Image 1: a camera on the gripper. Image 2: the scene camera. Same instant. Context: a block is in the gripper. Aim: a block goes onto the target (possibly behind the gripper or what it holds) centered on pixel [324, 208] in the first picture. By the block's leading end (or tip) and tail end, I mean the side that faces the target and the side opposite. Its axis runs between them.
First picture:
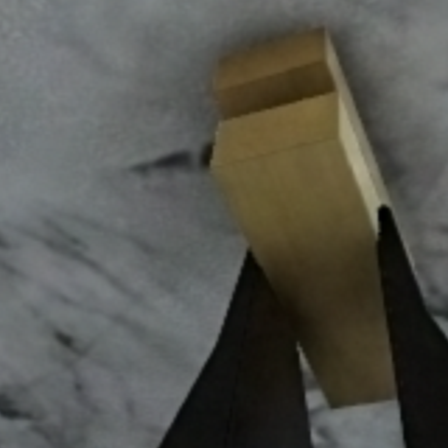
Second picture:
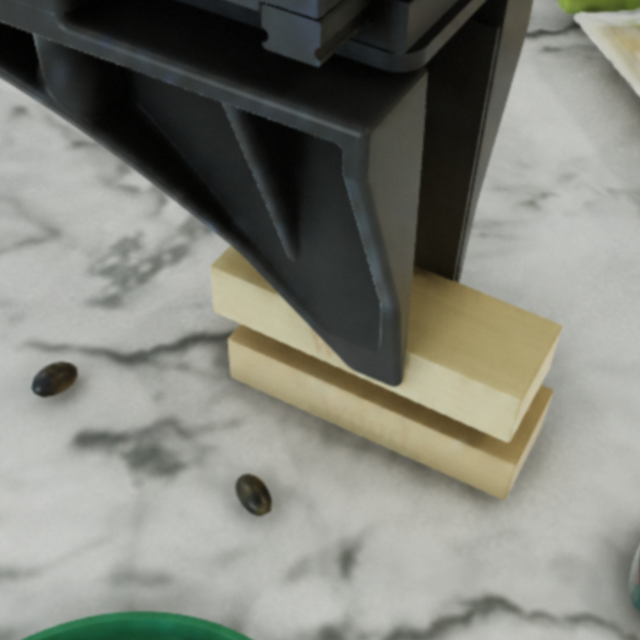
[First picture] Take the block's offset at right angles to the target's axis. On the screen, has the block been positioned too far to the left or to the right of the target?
It has been positioned too far to the right.
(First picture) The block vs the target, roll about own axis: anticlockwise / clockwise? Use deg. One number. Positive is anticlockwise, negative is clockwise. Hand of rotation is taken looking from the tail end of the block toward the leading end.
-1
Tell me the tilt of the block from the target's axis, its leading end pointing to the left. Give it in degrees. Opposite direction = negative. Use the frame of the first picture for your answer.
-1
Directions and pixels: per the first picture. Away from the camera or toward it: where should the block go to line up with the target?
Toward it
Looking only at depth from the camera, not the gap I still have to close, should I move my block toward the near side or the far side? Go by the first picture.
Toward the near side.
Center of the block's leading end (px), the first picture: x=334, y=240
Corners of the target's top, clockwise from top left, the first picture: x=208, y=91, x=327, y=56, x=422, y=307, x=322, y=328
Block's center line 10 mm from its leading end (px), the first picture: x=334, y=274
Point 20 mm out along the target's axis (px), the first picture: x=326, y=273
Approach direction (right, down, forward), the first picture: [0.05, -0.53, 0.84]
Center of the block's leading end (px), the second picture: x=381, y=340
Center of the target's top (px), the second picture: x=390, y=364
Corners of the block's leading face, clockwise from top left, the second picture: x=270, y=250, x=549, y=368, x=508, y=444, x=212, y=312
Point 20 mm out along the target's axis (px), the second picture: x=397, y=305
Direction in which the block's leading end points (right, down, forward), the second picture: [-0.11, 0.65, 0.75]
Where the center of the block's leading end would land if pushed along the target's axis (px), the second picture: x=378, y=363
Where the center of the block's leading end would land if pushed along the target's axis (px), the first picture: x=333, y=215
